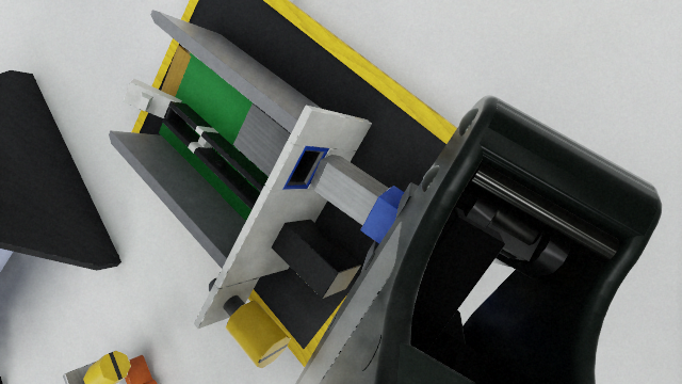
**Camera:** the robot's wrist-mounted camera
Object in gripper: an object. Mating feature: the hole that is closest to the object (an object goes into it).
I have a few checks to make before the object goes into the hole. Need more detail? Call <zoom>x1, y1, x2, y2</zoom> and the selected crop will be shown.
<zoom>240, 100, 390, 250</zoom>
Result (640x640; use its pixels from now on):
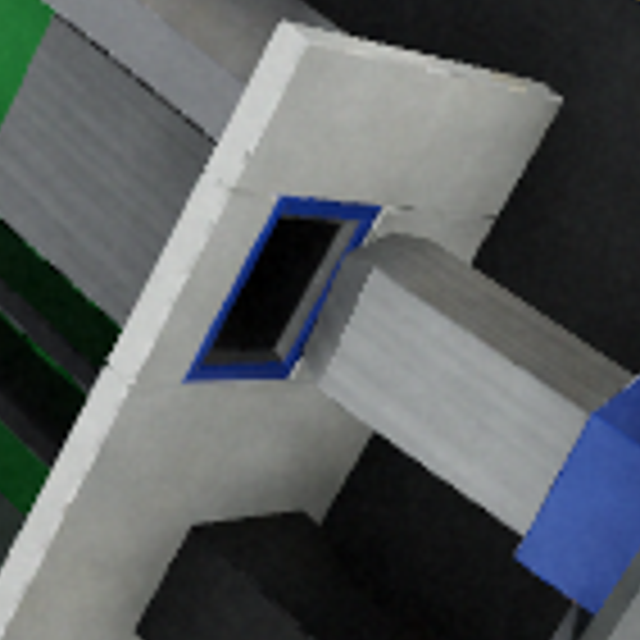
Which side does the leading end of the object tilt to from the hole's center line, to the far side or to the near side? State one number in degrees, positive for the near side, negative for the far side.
+10
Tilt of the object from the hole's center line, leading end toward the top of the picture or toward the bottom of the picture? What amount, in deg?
down, 5 degrees
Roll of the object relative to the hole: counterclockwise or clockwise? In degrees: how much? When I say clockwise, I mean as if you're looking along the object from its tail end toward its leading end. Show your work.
Across its leading end, its midline runs from x=320, y=349 to x=369, y=235
Matched to the hole, that would run from x=313, y=352 to x=376, y=233
So it's rolled about 12° counterclockwise
So: counterclockwise, 12 degrees
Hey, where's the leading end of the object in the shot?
x=344, y=293
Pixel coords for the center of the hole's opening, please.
x=284, y=294
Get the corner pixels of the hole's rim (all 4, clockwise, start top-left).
x=283, y=218, x=361, y=225, x=286, y=364, x=204, y=366
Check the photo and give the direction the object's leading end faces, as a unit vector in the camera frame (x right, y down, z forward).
[-0.79, -0.55, 0.26]
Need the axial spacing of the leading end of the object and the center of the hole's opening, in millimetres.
4.0 mm
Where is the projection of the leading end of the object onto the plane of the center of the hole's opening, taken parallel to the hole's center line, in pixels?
x=310, y=265
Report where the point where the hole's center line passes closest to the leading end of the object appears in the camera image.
x=318, y=323
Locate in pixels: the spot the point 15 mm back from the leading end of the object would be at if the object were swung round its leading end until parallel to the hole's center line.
x=480, y=406
